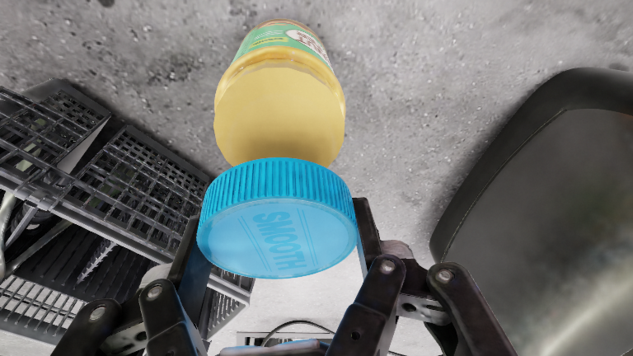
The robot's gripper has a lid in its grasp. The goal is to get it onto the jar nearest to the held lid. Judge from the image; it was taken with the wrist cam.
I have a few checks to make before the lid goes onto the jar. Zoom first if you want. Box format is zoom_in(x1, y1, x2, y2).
zoom_in(130, 0, 480, 350)
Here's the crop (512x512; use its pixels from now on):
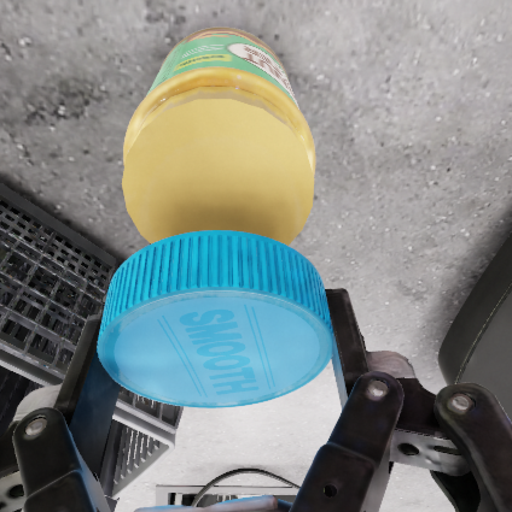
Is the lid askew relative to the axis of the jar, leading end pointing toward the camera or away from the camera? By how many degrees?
13 deg toward
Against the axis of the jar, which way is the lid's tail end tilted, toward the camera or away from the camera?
Away
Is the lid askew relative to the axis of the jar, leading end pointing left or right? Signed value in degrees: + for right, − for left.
-1
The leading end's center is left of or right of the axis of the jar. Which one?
Right
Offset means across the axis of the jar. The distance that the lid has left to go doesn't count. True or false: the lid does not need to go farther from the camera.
True
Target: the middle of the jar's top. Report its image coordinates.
(220, 195)
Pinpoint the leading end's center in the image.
(219, 305)
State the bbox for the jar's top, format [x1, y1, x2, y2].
[121, 98, 314, 271]
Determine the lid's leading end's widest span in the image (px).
216
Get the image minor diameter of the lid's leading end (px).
129
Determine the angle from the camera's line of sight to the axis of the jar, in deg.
27
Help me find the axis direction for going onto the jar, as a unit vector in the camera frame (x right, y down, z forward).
[-0.07, -0.57, 0.82]
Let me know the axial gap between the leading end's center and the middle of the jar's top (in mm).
26.2
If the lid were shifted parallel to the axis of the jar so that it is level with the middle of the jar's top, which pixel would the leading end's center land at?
(220, 260)
